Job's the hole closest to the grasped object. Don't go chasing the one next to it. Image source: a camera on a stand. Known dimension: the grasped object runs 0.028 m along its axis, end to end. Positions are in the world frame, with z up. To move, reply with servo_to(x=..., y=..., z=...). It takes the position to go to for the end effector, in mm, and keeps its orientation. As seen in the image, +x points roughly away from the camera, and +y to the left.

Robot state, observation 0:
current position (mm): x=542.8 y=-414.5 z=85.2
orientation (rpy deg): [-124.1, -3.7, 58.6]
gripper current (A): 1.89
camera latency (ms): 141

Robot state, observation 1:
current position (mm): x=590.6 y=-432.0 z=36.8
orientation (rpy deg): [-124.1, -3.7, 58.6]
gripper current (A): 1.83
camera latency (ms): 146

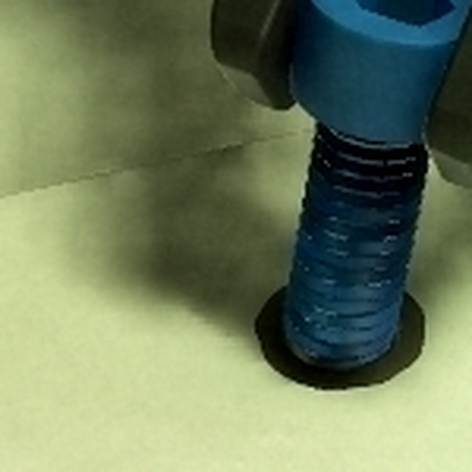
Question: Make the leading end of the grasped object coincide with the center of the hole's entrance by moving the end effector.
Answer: servo_to(x=593.1, y=-432.5, z=34.8)
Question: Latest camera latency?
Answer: 146 ms
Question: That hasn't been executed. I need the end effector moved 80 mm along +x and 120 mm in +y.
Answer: servo_to(x=670.6, y=-312.0, z=36.8)
